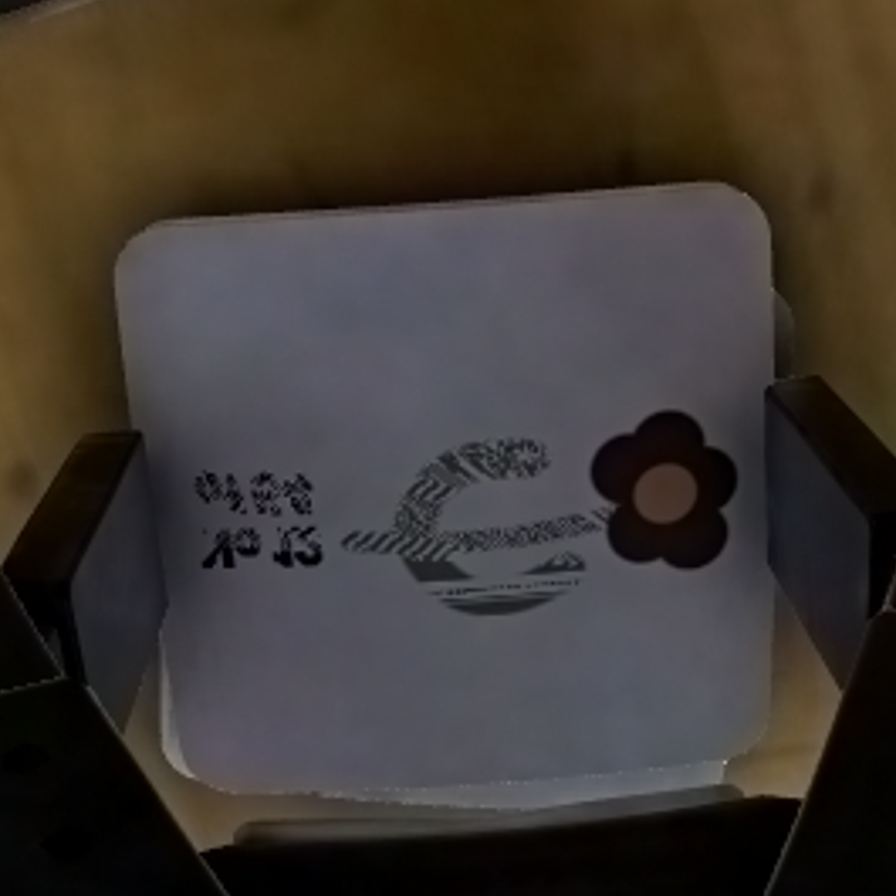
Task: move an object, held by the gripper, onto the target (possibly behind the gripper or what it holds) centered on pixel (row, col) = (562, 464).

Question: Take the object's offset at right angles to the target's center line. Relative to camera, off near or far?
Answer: Near
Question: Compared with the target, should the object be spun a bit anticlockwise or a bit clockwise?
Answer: clockwise
